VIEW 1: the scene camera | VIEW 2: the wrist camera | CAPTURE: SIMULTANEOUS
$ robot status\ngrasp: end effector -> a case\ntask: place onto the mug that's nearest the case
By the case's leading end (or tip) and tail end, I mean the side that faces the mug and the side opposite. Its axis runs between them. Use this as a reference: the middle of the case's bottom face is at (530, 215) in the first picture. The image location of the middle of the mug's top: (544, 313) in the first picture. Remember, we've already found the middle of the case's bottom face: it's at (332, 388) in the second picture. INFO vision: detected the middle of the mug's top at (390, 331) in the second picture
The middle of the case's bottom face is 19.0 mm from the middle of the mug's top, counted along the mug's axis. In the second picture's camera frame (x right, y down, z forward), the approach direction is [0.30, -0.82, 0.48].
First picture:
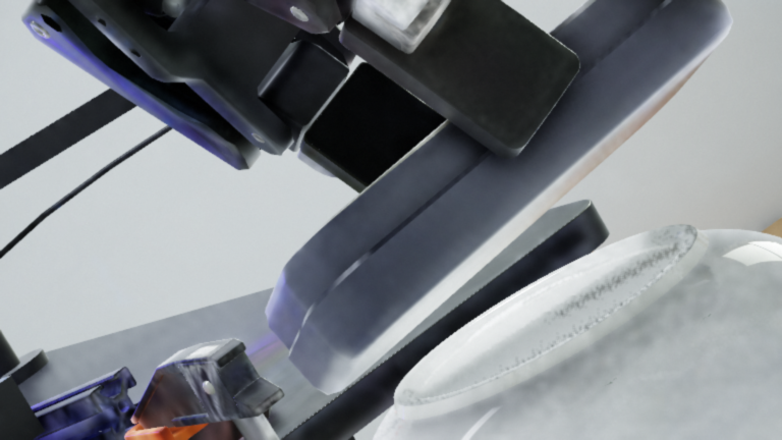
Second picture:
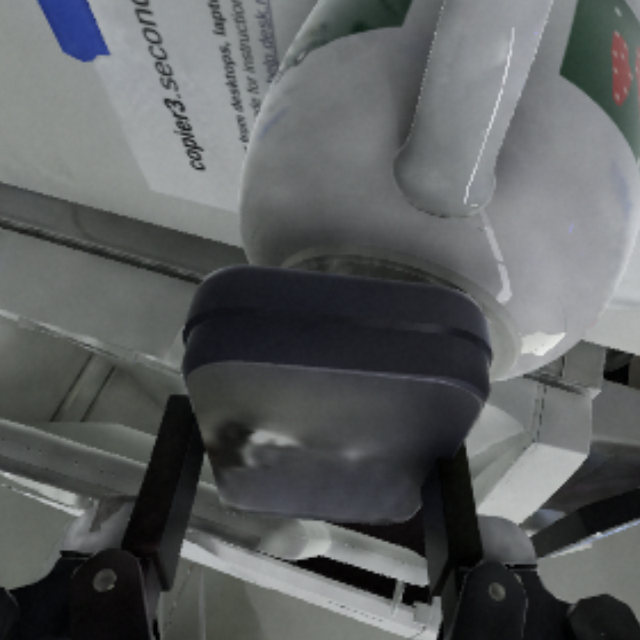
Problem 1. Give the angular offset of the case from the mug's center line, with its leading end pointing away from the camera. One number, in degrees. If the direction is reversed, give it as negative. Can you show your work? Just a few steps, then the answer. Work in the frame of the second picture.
If it were straight, the case would be seen about 71° from end-on
It's seen about 63° from end-on
Its tail end leans 71 - 63 = 8° towards the camera, so its leading end points away from the camera
So: +8
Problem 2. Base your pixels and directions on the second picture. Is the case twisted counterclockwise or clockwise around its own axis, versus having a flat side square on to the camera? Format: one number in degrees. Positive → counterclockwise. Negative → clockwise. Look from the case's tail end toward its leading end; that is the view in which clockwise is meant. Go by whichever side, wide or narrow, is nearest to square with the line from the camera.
-3
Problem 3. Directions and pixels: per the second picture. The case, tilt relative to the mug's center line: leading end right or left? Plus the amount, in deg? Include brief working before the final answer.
Leading end at (332, 388)
20 mm back along its center line: (328, 464)
If it were straight, that would be at (305, 462)
The difference has a component of 21.9 px right
At about 4.15 px/mm, that's 21.9 / 4.15 = 5.3 mm
Its tail end leans asin(5.3 / 20) = 15° that way, so its leading end points left
So: left, 15°
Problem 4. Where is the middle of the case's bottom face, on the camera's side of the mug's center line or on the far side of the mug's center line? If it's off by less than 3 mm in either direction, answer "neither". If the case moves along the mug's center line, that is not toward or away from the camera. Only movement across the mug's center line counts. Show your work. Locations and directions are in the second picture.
The second picture: leading end at (332, 388), mug at (390, 331)
The first picture: leading end at (530, 215), mug at (544, 313)
Let g be the gap along the axis, d the offset away from the second picture's camera, and s the offset to the right in the second picture
s ≈ -9.6 mm
In the second picture it looks 18.8 mm out along the axis: 0.89 g + 0.45 d + 0.02 s = 18.8
In the first picture it looks 6.9 mm across the axis (right is positive): 0.96 d - 0.29 s = 6.9
Solving: g = 19.2 mm, d = 4.3 mm
So: far side
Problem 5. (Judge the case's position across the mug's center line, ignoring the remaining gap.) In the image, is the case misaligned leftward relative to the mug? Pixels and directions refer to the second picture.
Yes
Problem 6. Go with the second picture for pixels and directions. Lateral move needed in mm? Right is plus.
9.6 mm
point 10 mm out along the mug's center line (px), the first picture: (518, 268)
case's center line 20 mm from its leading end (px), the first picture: (458, 137)
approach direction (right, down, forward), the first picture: [0.50, 0.86, 0.13]
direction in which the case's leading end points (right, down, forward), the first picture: [0.67, 0.74, -0.09]
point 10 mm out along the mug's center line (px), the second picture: (380, 364)
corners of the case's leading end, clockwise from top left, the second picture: (191, 253), (505, 283), (410, 462), (229, 451)
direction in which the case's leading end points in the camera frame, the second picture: [0.02, -0.81, 0.59]
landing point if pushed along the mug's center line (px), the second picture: (355, 326)
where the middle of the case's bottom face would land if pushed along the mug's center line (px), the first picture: (580, 302)
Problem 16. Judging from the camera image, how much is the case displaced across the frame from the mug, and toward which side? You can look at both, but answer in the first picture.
7.0 mm toward the right
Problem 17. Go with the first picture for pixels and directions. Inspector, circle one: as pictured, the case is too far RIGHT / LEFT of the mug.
Right
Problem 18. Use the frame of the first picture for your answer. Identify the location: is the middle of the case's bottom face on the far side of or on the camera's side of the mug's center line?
camera's side
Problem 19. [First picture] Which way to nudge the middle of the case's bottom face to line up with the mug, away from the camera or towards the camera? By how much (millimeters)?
away, 7.8 mm
